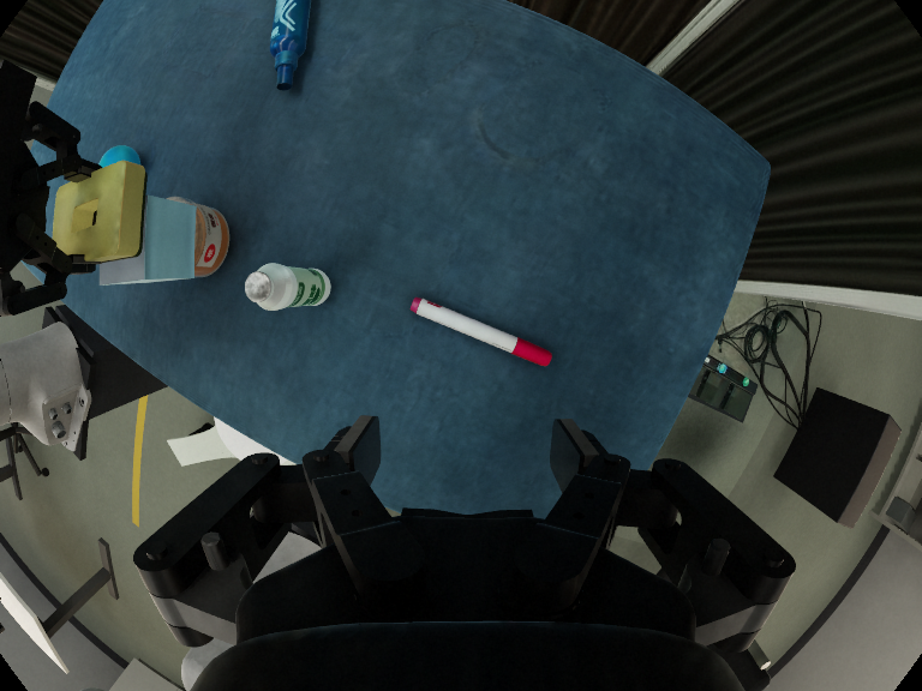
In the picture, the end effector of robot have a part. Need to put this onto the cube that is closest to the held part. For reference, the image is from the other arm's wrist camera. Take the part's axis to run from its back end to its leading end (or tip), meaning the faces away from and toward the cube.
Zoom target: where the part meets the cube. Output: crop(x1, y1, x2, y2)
crop(0, 140, 230, 370)
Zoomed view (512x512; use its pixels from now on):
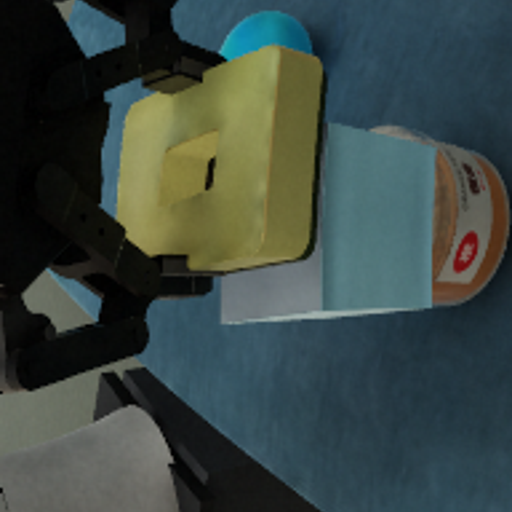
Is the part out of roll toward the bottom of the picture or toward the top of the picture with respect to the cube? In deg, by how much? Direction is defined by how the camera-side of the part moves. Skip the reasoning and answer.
0.7° down
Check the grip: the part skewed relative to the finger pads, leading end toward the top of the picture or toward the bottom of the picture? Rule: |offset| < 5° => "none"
none
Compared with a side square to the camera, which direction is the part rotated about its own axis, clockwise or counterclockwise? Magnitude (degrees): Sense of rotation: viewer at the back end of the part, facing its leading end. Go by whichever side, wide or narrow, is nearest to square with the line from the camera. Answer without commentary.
11.7° counterclockwise
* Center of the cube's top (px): [267, 226]
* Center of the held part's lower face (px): [235, 182]
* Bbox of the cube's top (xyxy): [219, 119, 328, 325]
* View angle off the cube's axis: 51.7°
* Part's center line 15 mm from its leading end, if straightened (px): [206, 179]
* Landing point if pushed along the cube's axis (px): [266, 185]
